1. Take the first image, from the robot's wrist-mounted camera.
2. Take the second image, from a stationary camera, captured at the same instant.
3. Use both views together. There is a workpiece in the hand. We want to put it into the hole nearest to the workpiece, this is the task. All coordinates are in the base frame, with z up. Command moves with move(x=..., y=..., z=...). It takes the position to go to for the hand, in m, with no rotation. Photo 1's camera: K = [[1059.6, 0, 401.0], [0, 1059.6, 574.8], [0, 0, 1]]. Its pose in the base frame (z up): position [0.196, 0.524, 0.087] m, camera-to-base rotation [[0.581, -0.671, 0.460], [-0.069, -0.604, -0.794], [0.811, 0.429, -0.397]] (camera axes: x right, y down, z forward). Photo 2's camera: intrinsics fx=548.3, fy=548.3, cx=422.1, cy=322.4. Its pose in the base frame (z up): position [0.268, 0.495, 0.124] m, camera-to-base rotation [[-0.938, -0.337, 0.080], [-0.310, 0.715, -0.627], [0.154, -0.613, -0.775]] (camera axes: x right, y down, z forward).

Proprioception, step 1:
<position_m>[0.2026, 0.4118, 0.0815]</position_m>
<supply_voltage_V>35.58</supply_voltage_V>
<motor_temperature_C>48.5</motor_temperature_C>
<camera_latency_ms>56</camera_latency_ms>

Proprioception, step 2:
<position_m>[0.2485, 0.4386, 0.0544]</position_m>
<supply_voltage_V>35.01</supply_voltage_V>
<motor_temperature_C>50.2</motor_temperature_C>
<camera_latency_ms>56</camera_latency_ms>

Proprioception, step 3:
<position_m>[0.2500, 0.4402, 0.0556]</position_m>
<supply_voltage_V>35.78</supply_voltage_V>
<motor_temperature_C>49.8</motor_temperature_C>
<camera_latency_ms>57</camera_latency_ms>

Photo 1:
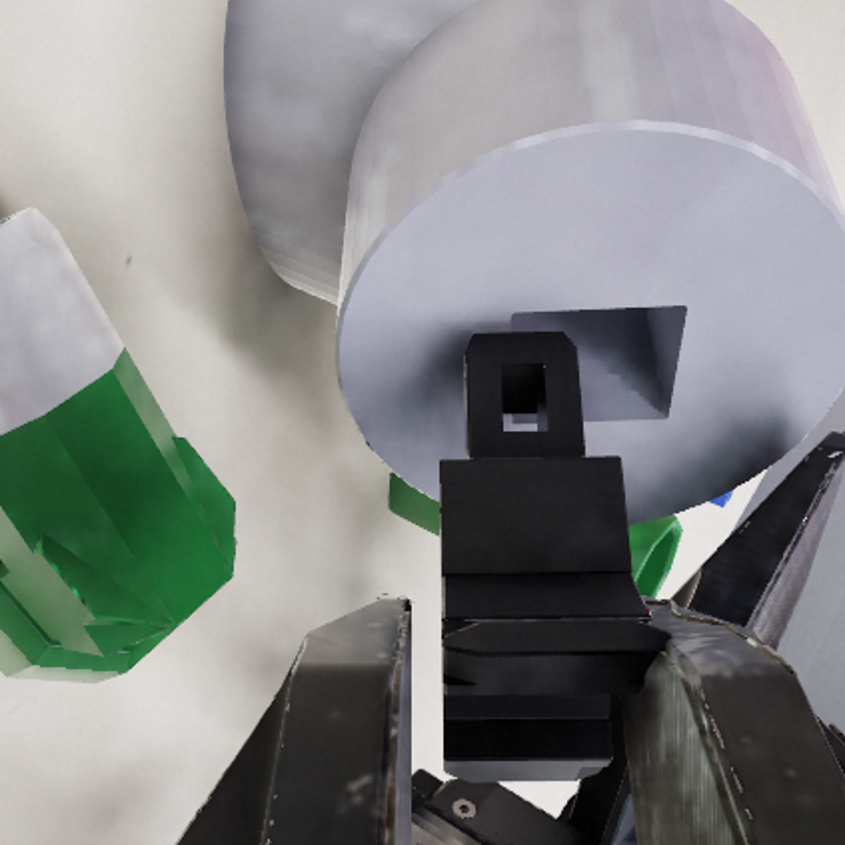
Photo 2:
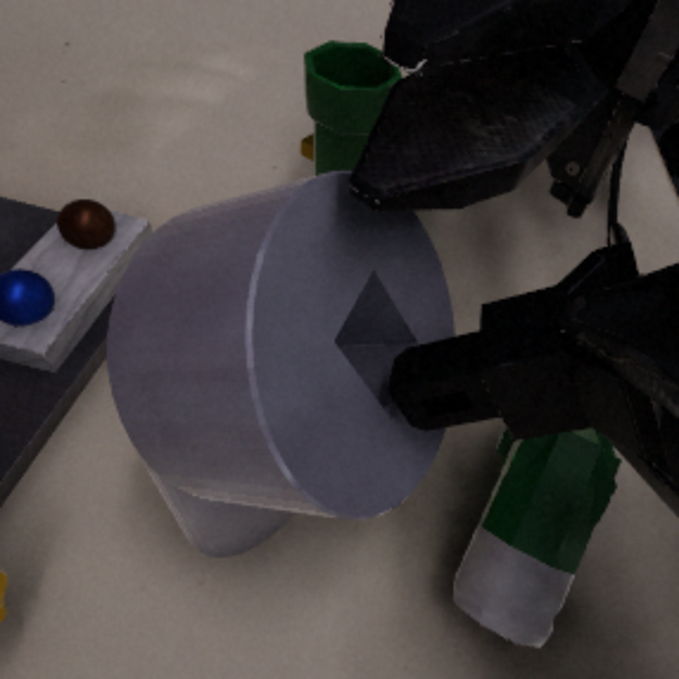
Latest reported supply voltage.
35.78 V

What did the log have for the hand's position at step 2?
[0.2485, 0.4386, 0.0544]

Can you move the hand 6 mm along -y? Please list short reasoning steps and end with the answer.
Now at [0.2500, 0.4402, 0.0556]
Move by [0.0000, -0.0060, 0.0000]
x: 0.2500 + 0.0000 = 0.2500
y: 0.4402 - 0.0060 = 0.4342
z: 0.0556 + 0.0000 = 0.0556
Answer: move(x=0.2500, y=0.4342, z=0.0556)
